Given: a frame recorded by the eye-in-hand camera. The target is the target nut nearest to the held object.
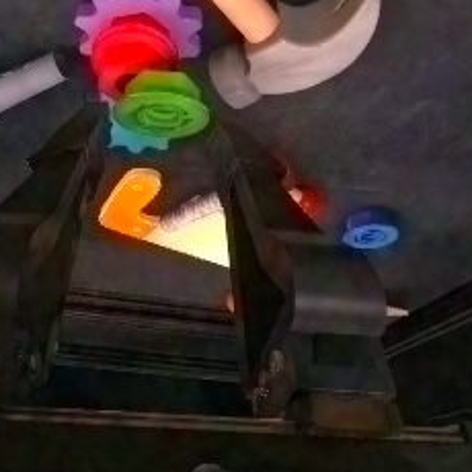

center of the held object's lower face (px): [162, 87]
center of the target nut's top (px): [131, 86]
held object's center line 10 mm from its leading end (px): [161, 112]
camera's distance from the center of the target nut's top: 18.3 cm
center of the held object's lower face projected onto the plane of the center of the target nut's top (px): [162, 79]
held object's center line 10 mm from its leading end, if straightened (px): [161, 109]

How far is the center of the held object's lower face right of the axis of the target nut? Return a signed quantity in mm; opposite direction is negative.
11.5

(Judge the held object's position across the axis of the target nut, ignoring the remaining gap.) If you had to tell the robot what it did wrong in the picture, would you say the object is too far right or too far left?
I'd say it's too far right.

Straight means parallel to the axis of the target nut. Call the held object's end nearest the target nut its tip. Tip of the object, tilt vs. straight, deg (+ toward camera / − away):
11°

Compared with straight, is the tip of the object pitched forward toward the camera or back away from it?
The tip is pitched forward toward the camera.

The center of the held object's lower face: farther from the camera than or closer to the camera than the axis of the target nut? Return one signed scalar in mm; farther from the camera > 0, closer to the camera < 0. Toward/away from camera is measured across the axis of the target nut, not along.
-5.1

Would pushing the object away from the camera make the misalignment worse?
No
